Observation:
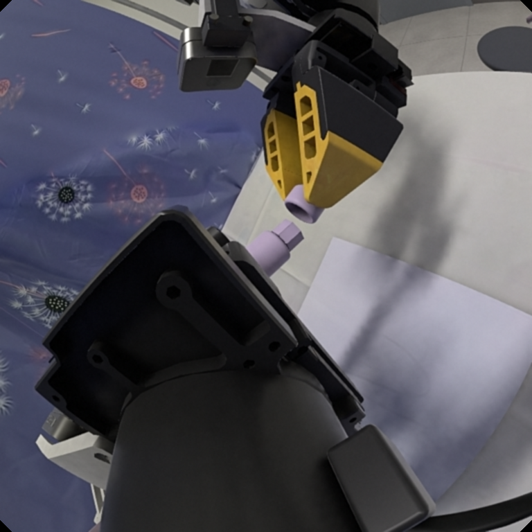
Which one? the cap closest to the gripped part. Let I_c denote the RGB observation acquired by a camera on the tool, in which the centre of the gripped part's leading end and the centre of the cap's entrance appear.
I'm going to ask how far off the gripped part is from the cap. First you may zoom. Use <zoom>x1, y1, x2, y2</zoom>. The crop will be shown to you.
<zoom>250, 180, 360, 290</zoom>
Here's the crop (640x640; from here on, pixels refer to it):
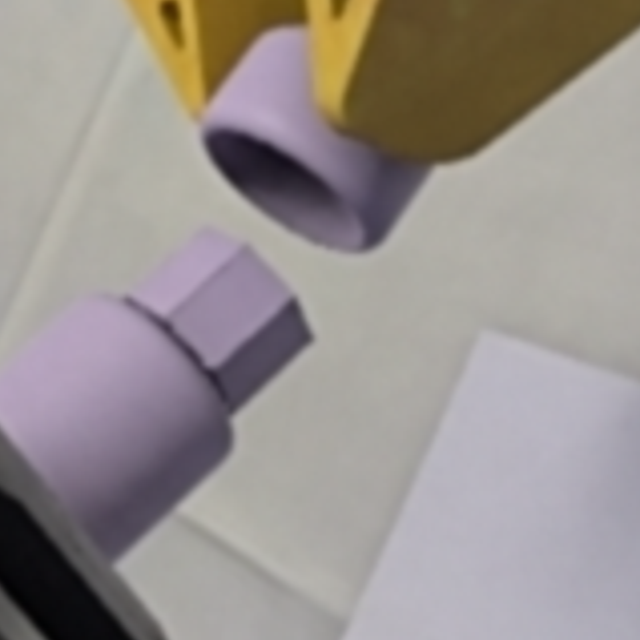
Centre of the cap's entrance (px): [284, 190]
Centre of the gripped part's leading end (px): [253, 289]
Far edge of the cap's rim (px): [267, 215]
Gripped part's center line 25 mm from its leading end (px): [73, 453]
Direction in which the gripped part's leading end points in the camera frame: [0.72, -0.67, 0.18]
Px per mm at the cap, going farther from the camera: 3.4
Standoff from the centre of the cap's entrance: 7.5 mm
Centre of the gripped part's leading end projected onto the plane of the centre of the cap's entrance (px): [294, 232]
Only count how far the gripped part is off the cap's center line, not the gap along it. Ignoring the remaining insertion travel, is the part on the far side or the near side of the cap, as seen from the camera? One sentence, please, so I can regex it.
It is on the far side.
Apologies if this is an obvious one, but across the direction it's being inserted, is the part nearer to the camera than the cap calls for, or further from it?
further
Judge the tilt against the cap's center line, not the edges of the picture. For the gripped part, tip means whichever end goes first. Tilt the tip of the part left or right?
Left
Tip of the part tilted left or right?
Right
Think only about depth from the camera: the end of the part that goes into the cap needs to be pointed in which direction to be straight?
Toward the camera
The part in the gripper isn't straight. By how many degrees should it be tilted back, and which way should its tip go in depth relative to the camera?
5°, tip toward the camera
